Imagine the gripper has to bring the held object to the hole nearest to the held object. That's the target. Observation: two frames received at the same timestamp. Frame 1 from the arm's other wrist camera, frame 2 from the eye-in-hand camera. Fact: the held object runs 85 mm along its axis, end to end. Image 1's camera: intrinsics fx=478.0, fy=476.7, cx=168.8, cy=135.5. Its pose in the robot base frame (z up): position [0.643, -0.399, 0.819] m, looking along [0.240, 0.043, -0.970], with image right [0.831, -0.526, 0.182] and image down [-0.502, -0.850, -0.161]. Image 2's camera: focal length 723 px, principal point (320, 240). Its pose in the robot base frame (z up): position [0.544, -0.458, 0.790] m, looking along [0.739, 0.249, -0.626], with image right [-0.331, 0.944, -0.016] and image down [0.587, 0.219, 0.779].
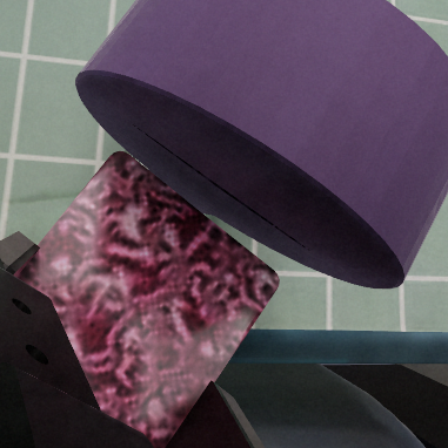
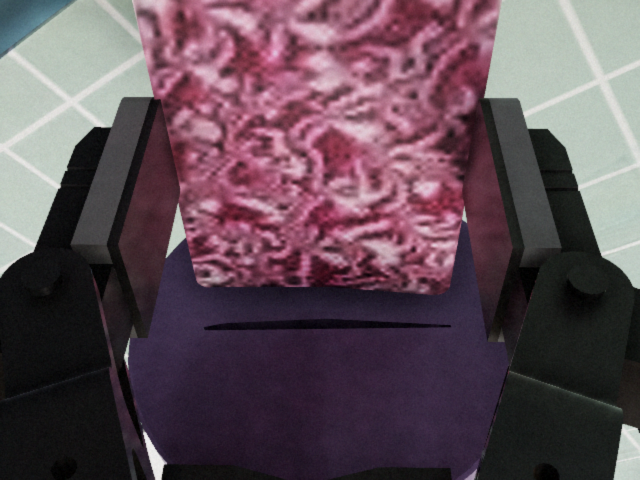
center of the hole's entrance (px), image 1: (220, 188)
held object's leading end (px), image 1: (201, 212)
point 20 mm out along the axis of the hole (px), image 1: (177, 255)
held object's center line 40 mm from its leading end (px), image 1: (104, 342)
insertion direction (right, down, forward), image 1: [0.55, -0.80, 0.24]
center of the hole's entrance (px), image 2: (325, 323)
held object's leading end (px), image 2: (322, 289)
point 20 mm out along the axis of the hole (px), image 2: (319, 271)
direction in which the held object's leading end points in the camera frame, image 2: [0.01, 0.68, 0.73]
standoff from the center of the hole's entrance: 0.007 m
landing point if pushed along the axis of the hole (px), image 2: (324, 306)
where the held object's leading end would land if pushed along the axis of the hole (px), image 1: (216, 189)
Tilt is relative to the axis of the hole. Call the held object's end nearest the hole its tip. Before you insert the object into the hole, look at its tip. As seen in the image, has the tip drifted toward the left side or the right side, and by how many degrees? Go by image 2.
The left side, 4 degrees
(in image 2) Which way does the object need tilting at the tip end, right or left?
Right
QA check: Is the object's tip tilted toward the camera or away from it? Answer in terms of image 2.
The tip is tilted 4° toward the camera.
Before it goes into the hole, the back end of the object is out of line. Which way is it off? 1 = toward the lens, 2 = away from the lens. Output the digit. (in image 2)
2
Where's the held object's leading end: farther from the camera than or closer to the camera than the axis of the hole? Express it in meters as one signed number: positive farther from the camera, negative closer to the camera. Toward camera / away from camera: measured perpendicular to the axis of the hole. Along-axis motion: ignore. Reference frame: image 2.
0.005
